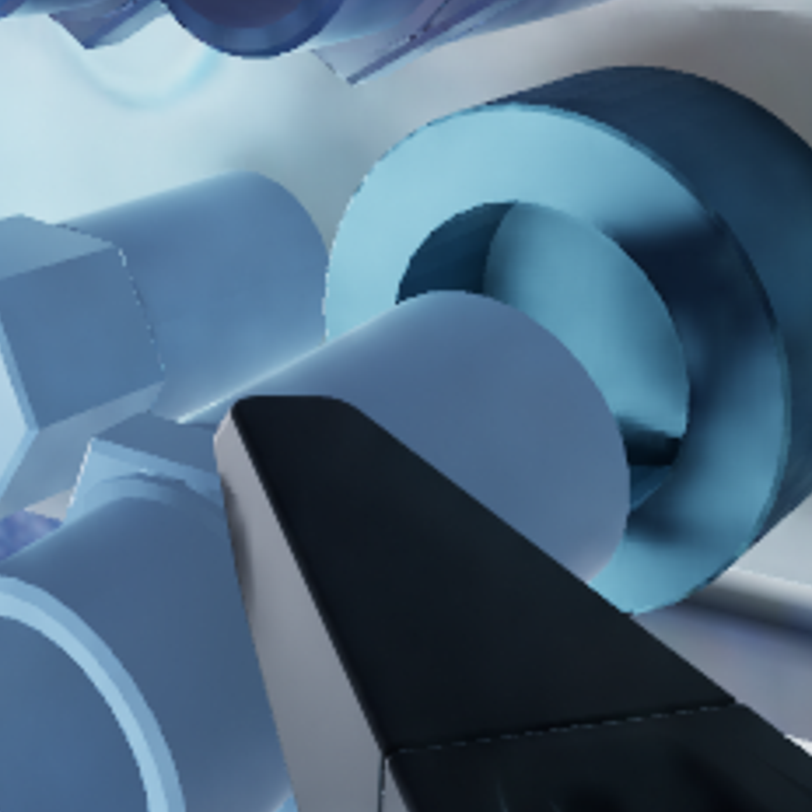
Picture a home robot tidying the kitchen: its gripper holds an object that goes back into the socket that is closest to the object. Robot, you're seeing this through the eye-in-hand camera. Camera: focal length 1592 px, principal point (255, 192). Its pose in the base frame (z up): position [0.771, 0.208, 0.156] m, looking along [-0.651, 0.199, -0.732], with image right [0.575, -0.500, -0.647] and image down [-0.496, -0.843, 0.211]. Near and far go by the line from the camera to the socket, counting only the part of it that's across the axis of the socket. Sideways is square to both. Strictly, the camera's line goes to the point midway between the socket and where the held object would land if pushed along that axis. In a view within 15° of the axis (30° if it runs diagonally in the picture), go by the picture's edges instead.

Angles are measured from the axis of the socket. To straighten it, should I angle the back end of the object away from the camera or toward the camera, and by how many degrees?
Toward the camera, 3 degrees
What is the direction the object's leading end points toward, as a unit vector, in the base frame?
[0.05, 0.04, -1.00]
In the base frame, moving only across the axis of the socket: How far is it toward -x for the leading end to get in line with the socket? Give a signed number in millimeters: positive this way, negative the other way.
0
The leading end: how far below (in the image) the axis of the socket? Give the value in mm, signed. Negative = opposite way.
4
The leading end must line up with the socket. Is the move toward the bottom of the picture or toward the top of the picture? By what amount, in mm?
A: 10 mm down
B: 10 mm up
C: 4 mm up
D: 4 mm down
C
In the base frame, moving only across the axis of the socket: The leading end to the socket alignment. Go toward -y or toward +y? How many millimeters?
4 mm +y
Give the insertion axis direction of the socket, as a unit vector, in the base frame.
[0.00, 0.00, -1.00]
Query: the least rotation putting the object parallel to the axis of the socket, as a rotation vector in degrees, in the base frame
[-3, 3, 0]
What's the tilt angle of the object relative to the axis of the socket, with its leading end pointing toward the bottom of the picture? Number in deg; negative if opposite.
-3
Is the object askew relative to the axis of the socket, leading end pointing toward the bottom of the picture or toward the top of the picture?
Up
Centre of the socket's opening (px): (530, 366)
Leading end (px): (486, 443)
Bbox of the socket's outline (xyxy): [392, 202, 687, 527]
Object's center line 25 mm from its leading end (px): (320, 559)
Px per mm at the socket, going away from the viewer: 8.1
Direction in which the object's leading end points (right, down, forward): [0.65, -0.27, 0.70]
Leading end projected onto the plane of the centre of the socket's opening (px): (551, 404)
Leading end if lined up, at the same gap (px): (464, 403)
